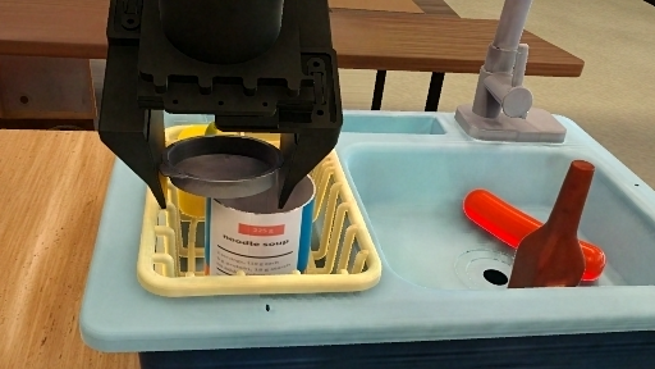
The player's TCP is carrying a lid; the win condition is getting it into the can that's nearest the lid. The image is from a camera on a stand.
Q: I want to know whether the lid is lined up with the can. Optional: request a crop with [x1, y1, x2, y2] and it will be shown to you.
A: [80, 0, 390, 310]
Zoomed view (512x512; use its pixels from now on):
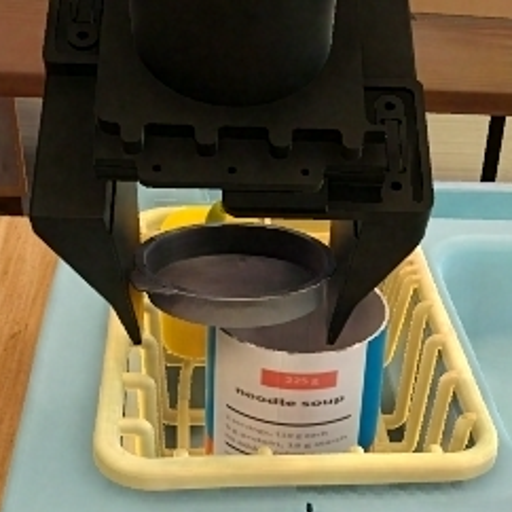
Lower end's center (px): x=236, y=289
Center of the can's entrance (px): x=299, y=305
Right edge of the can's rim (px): x=386, y=310
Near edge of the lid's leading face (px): x=231, y=327
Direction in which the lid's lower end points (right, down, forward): [-0.08, 0.91, 0.41]
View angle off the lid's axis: 66 deg
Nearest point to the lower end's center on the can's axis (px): x=300, y=289
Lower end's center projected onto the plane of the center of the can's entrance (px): x=235, y=305
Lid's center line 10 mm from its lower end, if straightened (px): x=237, y=263
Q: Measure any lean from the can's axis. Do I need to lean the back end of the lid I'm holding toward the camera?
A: Yes.
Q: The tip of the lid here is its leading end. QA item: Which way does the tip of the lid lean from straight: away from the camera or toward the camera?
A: The tip leans 6° toward the camera.
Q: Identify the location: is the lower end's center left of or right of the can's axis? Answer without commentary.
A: Left
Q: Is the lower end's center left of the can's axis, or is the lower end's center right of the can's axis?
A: Left
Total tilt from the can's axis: 6 deg
